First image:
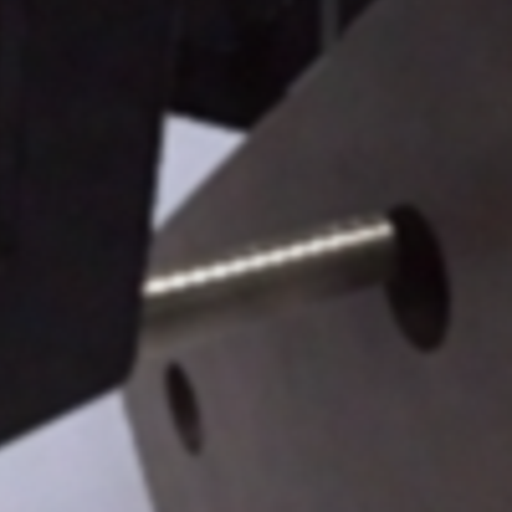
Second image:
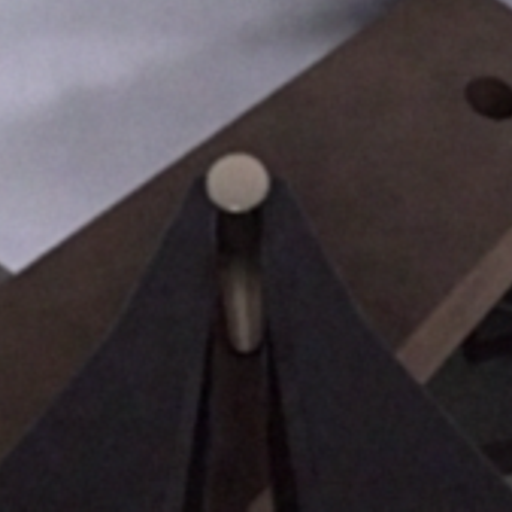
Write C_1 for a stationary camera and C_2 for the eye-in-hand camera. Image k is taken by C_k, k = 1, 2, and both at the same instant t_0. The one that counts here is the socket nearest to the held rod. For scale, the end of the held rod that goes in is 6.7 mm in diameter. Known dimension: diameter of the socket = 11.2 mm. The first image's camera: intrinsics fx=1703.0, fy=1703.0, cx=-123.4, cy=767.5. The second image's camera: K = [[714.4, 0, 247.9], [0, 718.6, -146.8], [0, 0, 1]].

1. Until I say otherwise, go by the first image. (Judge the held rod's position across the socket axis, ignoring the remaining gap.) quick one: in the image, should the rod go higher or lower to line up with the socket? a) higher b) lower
b
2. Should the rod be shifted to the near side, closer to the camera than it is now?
No
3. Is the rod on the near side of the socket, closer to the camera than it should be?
Yes
